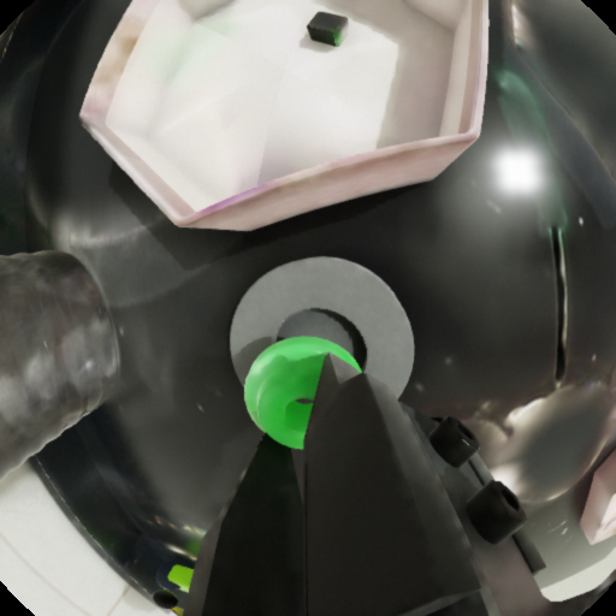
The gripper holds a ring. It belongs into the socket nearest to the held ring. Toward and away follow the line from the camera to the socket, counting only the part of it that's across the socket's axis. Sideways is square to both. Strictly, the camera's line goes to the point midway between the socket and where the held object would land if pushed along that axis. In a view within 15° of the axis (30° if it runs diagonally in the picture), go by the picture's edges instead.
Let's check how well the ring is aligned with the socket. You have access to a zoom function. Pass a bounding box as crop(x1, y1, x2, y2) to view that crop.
crop(220, 260, 410, 450)
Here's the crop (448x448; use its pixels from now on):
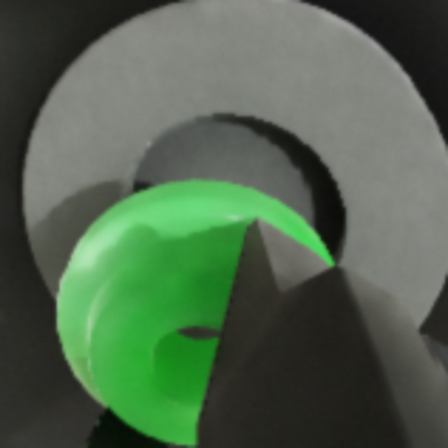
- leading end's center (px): (201, 305)
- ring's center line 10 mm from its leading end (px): (198, 353)
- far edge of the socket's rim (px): (190, 318)
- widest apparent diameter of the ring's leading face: 272 px
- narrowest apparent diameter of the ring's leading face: 231 px
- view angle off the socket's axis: 24°
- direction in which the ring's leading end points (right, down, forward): [0.02, -0.25, 0.97]
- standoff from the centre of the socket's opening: 22.7 mm
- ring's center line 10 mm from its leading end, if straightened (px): (182, 349)
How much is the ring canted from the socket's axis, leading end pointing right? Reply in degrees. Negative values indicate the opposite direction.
-10
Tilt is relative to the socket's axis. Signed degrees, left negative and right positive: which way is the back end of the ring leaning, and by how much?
+10°
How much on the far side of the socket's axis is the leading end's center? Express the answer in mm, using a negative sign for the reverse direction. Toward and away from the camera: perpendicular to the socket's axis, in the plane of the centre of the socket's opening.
0.6
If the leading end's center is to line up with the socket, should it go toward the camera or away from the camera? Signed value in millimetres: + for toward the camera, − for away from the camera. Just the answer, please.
0.6
